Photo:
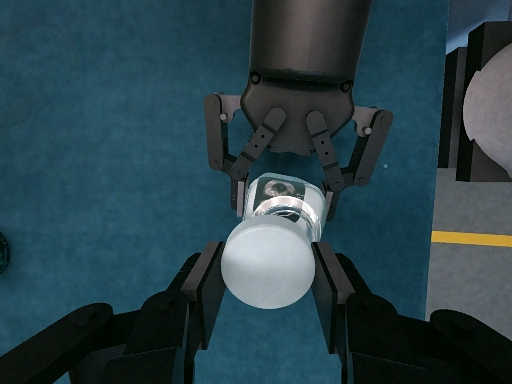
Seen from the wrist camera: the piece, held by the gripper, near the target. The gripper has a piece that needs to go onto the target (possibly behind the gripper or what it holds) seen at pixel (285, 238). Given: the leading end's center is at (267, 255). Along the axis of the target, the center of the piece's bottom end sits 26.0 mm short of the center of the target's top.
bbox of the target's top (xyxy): [256, 209, 315, 266]
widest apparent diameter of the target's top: 59 px
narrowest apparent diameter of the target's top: 56 px
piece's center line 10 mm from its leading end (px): (267, 267)
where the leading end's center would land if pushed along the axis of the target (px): (268, 238)
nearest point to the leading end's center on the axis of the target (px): (288, 255)
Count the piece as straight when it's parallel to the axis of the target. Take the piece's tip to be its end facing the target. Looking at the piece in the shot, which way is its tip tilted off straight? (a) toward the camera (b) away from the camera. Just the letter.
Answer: a
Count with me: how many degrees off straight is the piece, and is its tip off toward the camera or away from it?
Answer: 9 degrees, toward the camera.
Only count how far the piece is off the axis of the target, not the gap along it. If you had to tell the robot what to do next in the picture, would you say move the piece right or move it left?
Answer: I'd say move it right.
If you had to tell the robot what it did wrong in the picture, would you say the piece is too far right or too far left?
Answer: I'd say it's too far left.
